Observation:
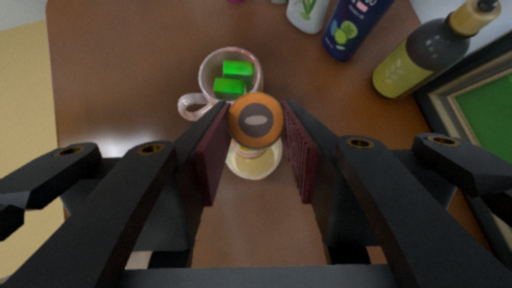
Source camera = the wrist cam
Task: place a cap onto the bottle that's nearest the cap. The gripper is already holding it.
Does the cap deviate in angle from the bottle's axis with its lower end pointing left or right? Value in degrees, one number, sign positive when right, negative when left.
-1
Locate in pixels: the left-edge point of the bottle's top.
(230, 138)
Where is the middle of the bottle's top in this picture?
(249, 138)
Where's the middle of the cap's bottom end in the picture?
(256, 124)
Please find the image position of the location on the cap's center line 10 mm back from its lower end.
(256, 121)
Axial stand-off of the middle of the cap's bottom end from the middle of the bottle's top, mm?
Unclear from nearly end-on: probably 38 to 56 mm. A look from the side would help.
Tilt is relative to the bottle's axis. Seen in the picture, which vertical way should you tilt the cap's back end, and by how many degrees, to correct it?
Up, 7°
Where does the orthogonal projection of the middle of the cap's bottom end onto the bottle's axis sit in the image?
(245, 120)
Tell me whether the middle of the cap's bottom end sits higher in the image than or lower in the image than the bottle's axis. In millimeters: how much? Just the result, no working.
lower, 2.7 mm
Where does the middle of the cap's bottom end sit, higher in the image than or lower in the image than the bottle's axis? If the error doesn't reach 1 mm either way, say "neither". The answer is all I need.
lower
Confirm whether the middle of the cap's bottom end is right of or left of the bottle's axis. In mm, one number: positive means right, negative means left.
+6.8
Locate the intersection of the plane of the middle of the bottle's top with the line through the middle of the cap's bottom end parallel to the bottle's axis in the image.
(257, 141)
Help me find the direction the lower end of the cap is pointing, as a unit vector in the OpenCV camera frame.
[0.01, 0.06, 1.00]
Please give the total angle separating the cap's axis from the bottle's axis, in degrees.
7 degrees
